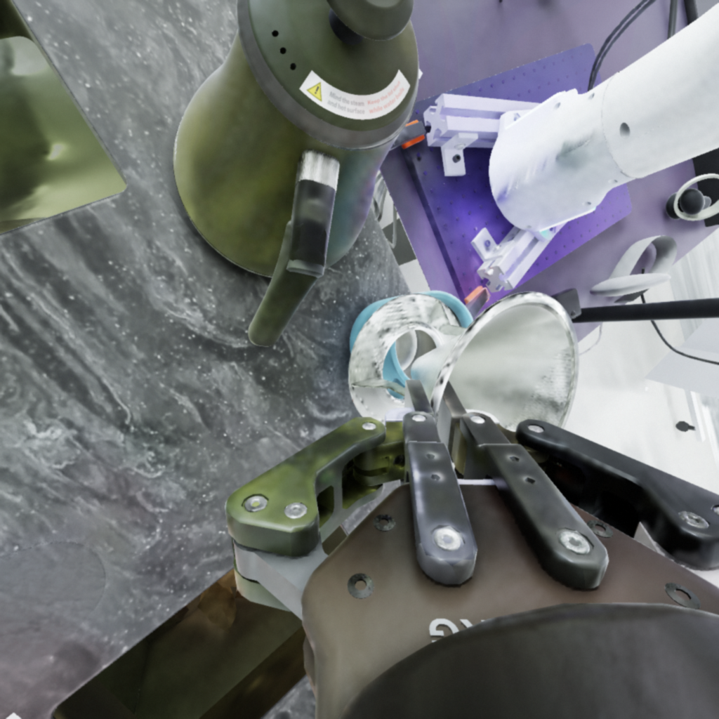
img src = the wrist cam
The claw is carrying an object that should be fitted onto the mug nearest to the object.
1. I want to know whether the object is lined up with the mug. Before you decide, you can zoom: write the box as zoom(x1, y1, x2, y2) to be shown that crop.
zoom(180, 260, 520, 600)
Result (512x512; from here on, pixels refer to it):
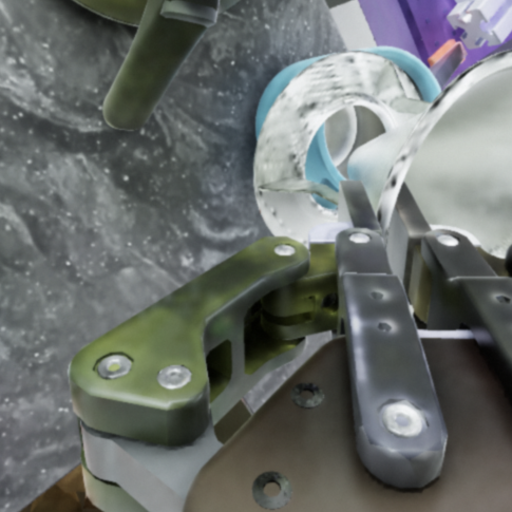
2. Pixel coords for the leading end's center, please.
(346, 158)
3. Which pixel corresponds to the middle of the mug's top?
(387, 125)
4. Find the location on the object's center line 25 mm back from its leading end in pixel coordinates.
(383, 172)
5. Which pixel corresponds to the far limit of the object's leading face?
(421, 157)
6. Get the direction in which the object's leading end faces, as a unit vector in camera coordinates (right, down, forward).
[-0.50, -0.23, 0.84]
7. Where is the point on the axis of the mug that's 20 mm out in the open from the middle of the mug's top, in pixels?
(413, 125)
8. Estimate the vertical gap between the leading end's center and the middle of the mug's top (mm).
16.2
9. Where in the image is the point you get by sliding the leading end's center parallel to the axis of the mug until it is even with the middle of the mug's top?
(328, 156)
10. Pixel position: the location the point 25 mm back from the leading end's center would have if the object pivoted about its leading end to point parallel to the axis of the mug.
(379, 161)
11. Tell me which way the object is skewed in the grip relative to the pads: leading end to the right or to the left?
Left
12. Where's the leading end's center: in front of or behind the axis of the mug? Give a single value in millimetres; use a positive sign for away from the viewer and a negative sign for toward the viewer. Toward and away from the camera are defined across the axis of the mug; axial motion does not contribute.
-34.3
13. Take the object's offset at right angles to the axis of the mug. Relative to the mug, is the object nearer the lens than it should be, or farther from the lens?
Nearer
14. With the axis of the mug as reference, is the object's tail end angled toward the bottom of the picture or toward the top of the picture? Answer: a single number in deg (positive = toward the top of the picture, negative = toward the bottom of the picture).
-10.9
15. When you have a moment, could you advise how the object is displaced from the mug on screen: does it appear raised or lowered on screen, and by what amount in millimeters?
Lowered, 16.6 mm
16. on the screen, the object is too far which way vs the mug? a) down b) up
a
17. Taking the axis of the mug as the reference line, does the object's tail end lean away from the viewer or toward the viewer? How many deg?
6.9° away
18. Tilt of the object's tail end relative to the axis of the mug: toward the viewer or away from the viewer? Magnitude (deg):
6.9° away
